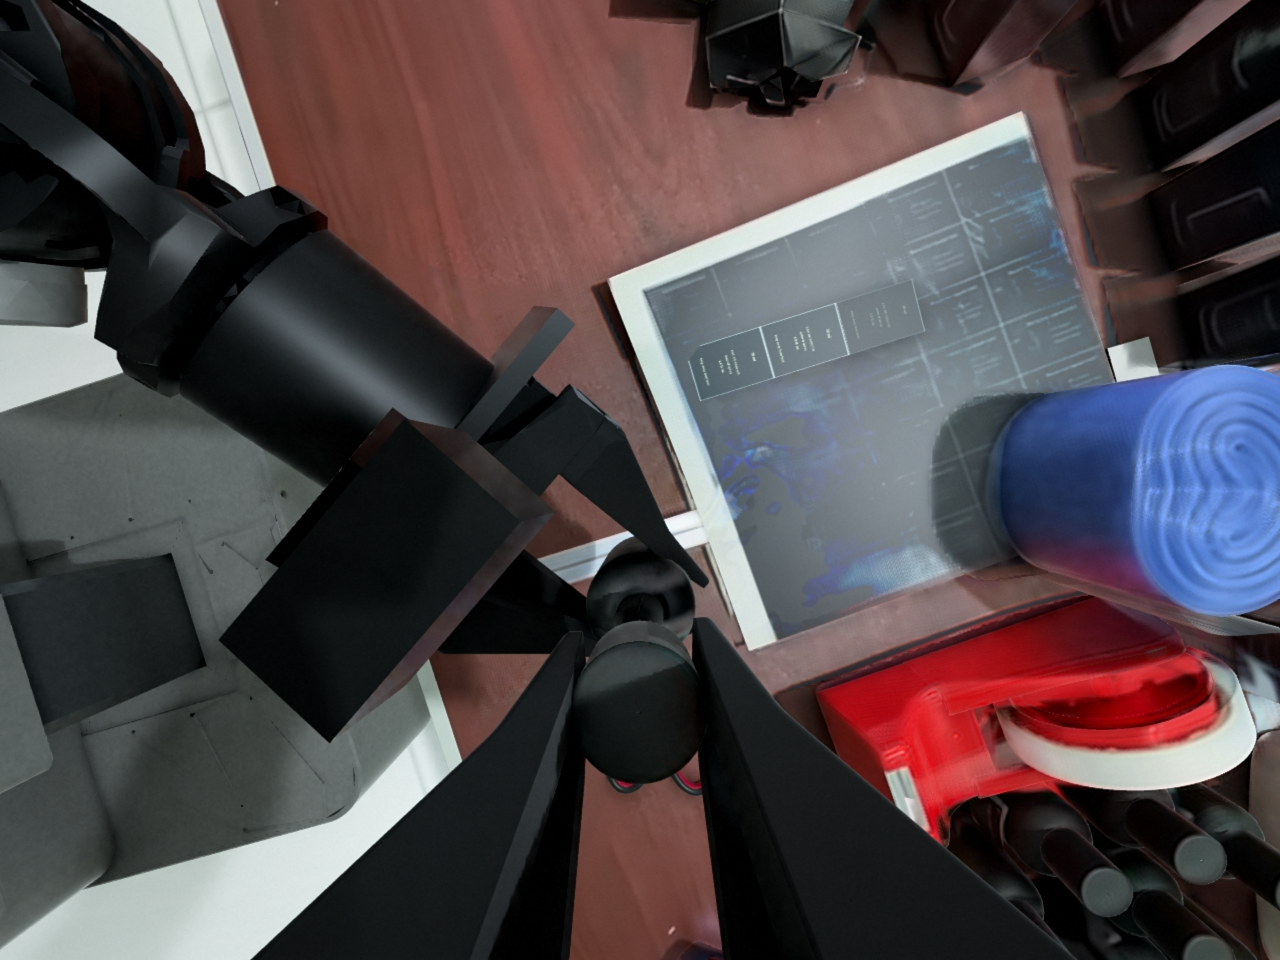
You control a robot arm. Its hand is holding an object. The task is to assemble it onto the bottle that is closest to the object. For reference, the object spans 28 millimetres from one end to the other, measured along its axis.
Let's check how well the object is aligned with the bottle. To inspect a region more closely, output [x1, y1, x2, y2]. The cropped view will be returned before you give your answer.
[500, 510, 760, 770]
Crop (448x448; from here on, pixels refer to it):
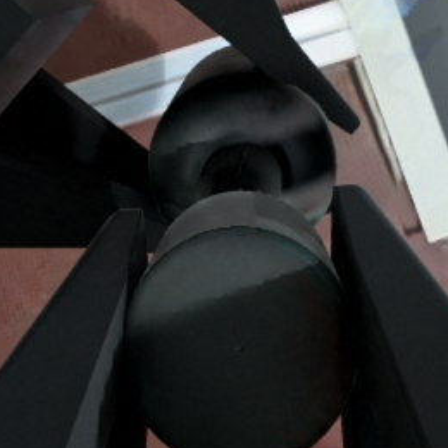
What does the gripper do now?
Tilt the object's rear end 9° further from the camera, pivoting on its leading end. Move the object 2 mm to the left and 5 mm further from the camera. Then slide it straight on.
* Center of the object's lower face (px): (241, 283)
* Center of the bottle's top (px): (234, 215)
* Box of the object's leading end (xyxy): [150, 190, 332, 378]
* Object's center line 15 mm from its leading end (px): (240, 314)
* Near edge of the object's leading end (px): (256, 191)
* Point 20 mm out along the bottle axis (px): (226, 258)
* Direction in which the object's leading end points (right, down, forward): [0.01, 0.12, 0.99]
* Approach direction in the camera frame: [0.05, -0.03, 1.00]
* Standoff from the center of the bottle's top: 42 mm
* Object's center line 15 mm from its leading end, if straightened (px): (234, 336)
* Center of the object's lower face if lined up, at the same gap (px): (214, 322)
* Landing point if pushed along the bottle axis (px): (254, 187)
